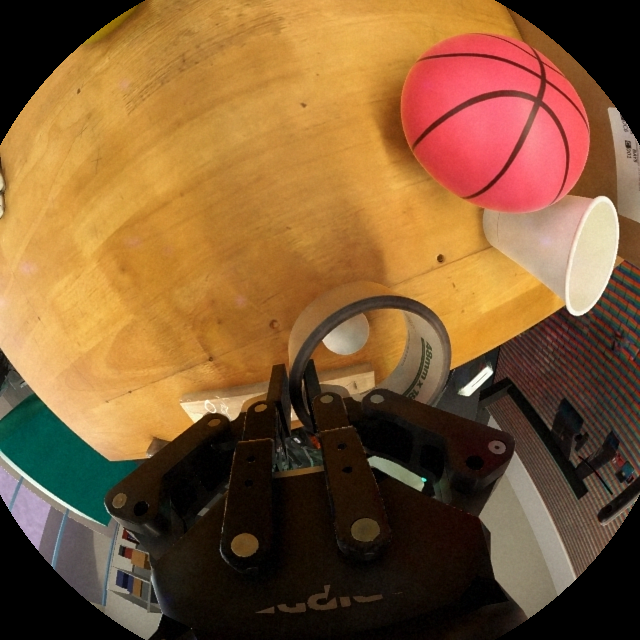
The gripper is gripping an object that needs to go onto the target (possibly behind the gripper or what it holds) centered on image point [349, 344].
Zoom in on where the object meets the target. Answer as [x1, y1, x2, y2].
[240, 250, 420, 430]
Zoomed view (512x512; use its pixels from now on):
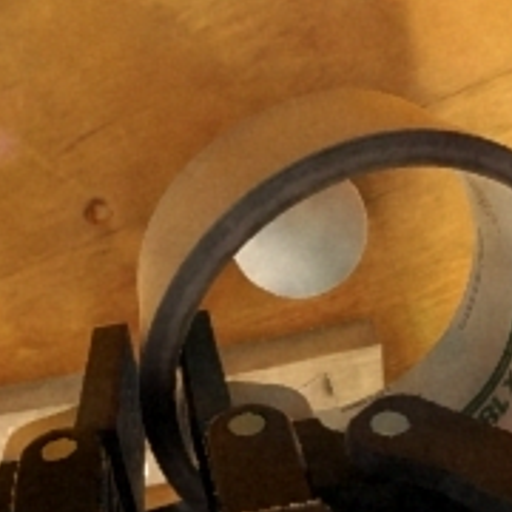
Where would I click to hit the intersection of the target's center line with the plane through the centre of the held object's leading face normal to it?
(322, 301)
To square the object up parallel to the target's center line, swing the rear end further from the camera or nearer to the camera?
Further
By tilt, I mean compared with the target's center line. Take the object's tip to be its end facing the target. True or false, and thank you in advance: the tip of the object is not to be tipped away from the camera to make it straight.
True
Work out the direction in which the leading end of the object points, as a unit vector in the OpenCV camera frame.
[-0.14, -0.29, 0.95]
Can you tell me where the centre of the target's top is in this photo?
(311, 268)
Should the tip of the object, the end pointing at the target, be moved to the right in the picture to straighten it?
Yes
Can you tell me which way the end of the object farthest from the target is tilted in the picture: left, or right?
Right
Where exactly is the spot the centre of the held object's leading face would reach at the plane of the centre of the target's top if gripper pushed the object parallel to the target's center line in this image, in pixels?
(318, 244)
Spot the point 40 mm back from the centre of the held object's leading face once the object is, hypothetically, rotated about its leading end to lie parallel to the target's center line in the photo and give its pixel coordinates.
(372, 397)
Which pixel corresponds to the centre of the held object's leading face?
(329, 277)
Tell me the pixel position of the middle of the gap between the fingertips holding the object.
(158, 367)
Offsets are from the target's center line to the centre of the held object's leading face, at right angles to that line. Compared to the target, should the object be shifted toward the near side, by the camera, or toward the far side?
Toward the far side, 7 mm.
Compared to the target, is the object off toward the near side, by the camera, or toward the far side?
Toward the near side, 7 mm.
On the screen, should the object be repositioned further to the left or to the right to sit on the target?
It should be repositioned further to the left.
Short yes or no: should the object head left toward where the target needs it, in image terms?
Yes
